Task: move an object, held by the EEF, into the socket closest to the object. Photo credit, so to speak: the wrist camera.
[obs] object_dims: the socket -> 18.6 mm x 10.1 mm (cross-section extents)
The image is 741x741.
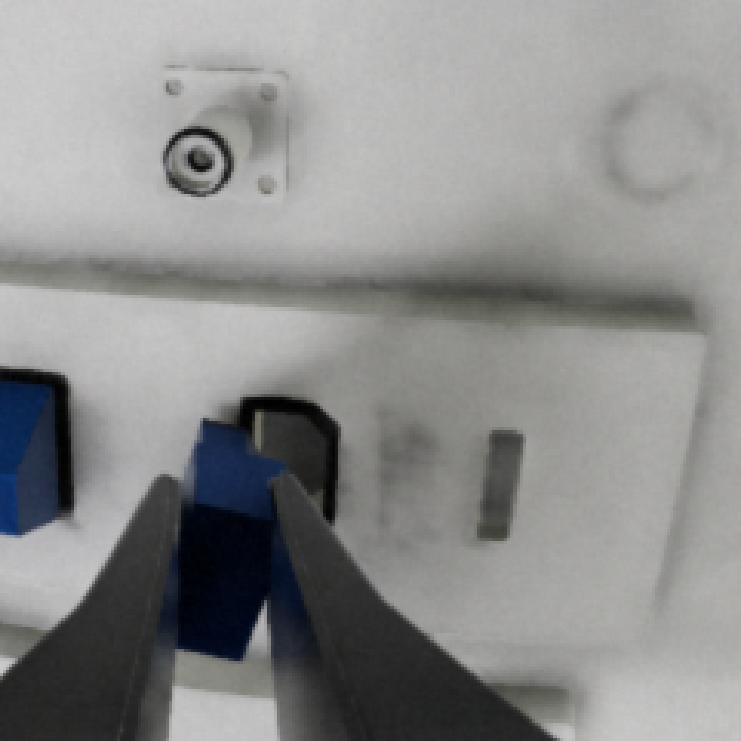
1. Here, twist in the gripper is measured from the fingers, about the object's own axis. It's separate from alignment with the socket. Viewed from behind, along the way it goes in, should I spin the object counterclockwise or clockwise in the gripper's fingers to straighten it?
counterclockwise

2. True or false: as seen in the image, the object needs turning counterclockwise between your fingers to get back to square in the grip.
True

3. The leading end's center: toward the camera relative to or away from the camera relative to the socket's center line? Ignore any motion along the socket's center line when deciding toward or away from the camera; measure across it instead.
Away

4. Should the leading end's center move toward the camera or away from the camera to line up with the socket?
Toward

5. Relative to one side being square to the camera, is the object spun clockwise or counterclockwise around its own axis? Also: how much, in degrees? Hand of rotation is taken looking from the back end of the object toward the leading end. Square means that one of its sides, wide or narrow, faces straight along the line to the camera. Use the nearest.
17.2° clockwise

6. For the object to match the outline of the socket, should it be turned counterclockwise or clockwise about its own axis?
Counterclockwise

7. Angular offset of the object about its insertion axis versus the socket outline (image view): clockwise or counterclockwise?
clockwise

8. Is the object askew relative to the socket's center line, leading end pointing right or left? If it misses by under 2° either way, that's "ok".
Left
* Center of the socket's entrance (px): (288,473)
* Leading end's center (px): (216,481)
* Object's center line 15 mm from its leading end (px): (218,540)
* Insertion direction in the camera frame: [0.23, -0.24, 0.94]
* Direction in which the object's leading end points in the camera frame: [0.03, -0.24, 0.97]
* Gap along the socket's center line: 3.6 mm
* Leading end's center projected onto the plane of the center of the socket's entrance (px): (221,468)
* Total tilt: 11.7°
